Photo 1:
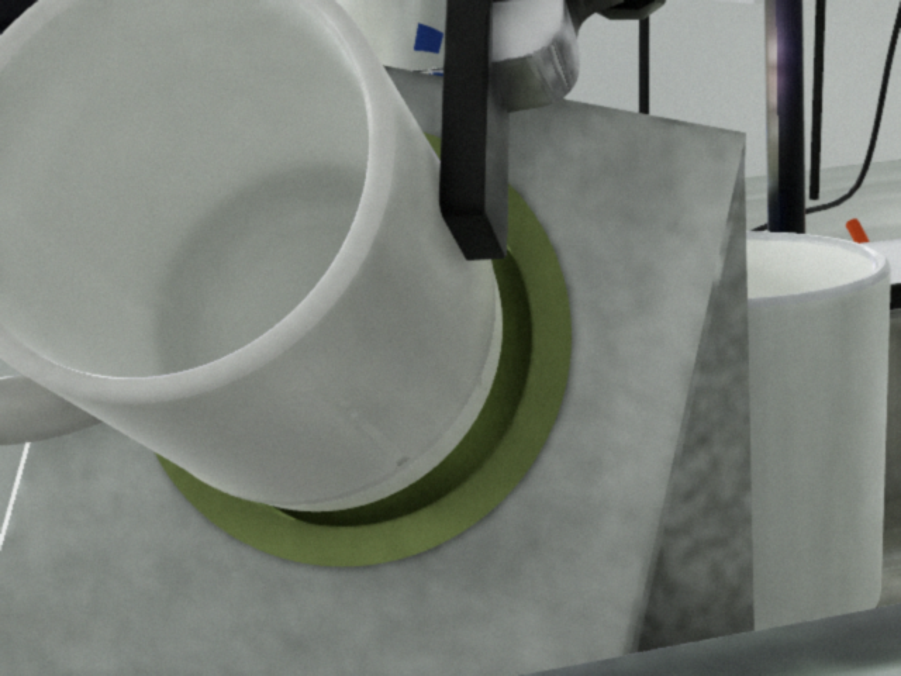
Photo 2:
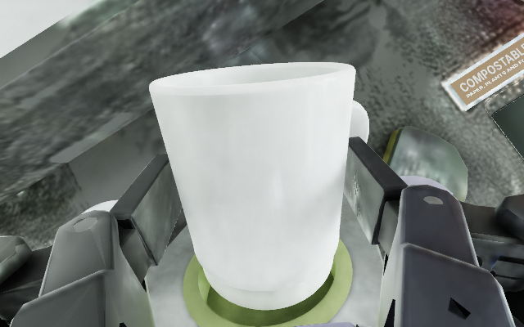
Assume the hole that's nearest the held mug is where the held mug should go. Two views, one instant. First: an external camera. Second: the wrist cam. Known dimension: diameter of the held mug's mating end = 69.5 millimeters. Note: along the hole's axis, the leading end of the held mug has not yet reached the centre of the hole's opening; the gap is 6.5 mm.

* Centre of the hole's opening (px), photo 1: (346, 339)
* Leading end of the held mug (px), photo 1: (330, 338)
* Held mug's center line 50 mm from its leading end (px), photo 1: (240, 249)
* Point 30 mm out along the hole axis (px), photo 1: (309, 309)
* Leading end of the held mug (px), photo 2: (267, 247)
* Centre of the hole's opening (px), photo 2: (265, 258)
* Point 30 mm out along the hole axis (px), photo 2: (257, 210)
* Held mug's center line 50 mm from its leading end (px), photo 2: (259, 162)
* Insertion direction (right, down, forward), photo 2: [0.14, 0.93, 0.34]
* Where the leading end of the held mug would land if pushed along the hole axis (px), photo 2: (268, 257)
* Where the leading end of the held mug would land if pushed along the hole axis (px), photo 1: (338, 344)

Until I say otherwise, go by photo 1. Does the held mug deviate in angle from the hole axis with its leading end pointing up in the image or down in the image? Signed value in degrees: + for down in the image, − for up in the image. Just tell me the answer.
7

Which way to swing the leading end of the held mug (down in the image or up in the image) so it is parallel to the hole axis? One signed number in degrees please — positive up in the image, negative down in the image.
7

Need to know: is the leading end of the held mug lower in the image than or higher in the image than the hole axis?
Lower

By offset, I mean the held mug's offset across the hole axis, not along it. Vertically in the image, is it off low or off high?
Low

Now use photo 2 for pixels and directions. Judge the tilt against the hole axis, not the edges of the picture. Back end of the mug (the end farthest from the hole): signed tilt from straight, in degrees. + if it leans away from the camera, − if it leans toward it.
-7°

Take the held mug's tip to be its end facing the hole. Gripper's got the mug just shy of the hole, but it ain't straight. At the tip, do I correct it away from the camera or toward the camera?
Toward
